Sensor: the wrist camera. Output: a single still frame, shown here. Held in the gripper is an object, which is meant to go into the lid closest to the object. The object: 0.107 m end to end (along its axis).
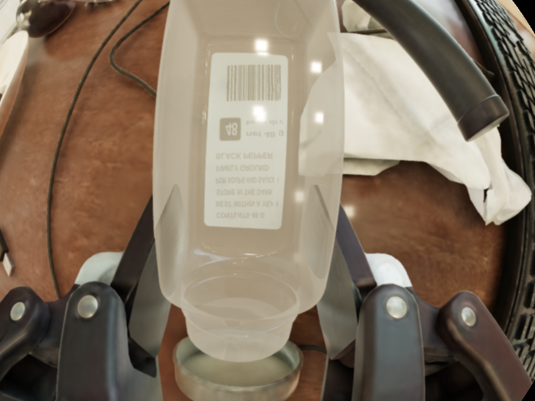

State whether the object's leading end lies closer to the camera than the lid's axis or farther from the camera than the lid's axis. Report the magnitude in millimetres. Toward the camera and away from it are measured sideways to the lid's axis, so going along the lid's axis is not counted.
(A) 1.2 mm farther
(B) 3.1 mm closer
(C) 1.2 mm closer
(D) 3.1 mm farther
D
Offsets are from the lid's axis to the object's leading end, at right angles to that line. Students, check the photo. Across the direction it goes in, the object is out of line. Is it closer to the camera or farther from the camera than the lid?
Farther
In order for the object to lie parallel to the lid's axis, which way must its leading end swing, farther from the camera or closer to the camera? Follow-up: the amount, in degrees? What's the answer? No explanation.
18 deg closer
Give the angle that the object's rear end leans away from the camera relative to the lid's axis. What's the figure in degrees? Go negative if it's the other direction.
-18
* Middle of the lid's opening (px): (238, 352)
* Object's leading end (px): (238, 325)
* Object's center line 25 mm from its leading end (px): (242, 262)
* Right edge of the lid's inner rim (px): (298, 352)
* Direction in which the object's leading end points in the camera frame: [-0.04, 0.98, 0.18]
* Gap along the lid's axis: 9.5 mm
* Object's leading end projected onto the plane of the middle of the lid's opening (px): (237, 348)
